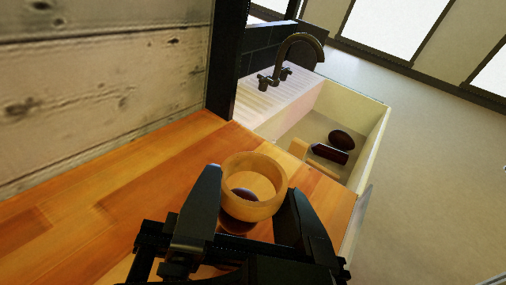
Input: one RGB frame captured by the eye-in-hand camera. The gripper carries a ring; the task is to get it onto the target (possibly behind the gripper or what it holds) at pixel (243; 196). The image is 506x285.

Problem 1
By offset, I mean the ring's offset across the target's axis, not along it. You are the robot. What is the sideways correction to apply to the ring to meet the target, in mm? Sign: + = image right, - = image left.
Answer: -2.7 mm

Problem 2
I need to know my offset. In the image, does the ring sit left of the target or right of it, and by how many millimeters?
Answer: Right of it, 2.7 mm

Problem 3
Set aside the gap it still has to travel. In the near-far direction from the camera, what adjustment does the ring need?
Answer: Move it farther from the camera.

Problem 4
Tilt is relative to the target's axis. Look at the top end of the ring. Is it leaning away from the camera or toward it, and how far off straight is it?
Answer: Toward the camera, 3 degrees

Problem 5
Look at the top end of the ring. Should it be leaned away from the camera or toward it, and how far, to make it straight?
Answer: Away from the camera, 3 degrees

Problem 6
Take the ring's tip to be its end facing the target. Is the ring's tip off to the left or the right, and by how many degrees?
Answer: The right, 3°

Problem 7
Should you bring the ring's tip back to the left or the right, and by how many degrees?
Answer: The left, 3°
